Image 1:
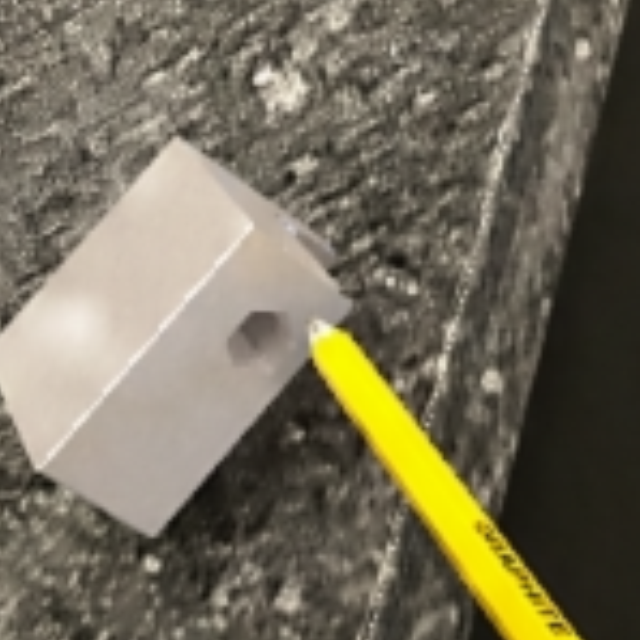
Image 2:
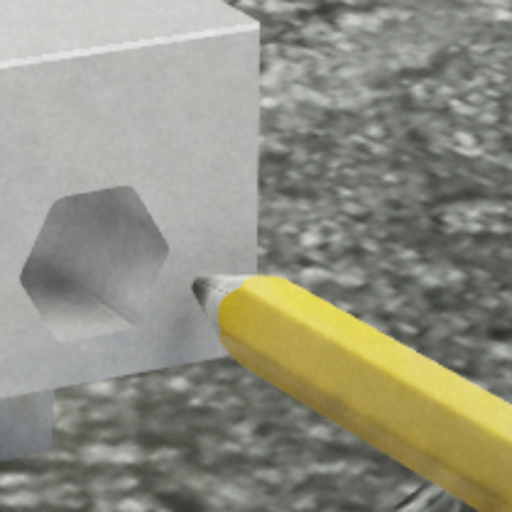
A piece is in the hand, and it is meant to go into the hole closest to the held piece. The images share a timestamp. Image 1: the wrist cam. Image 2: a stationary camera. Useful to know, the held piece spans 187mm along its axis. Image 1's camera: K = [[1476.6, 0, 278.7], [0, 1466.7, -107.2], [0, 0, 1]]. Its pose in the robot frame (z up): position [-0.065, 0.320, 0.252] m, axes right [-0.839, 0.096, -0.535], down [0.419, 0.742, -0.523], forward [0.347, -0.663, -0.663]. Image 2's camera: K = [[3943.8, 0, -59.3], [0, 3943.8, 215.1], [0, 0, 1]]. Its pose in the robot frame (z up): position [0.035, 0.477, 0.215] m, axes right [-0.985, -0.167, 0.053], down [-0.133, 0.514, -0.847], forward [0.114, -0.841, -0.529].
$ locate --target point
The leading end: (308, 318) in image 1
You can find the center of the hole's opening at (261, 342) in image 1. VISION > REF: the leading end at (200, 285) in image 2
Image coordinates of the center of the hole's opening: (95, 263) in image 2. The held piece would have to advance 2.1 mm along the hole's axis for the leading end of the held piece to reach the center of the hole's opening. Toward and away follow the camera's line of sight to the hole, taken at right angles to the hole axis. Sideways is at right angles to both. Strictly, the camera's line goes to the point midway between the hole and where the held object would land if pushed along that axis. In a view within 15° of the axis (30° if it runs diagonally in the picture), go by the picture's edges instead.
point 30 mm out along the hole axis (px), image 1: (339, 445)
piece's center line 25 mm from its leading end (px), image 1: (366, 398)
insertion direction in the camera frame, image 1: [-0.41, -0.27, 0.87]
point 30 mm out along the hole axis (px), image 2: (272, 391)
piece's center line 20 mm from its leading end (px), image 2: (313, 351)
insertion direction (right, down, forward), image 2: [-0.40, -0.31, 0.86]
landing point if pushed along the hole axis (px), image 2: (188, 277)
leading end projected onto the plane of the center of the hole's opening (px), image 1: (303, 312)
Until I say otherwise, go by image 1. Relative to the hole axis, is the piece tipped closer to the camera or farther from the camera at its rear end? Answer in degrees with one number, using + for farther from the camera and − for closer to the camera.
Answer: -4
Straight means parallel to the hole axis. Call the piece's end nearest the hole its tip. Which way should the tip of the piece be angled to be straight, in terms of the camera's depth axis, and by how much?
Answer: Toward the camera, 4°
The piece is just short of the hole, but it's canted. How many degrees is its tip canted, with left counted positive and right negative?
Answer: -2°
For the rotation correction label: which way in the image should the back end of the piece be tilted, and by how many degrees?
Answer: Right, 2°
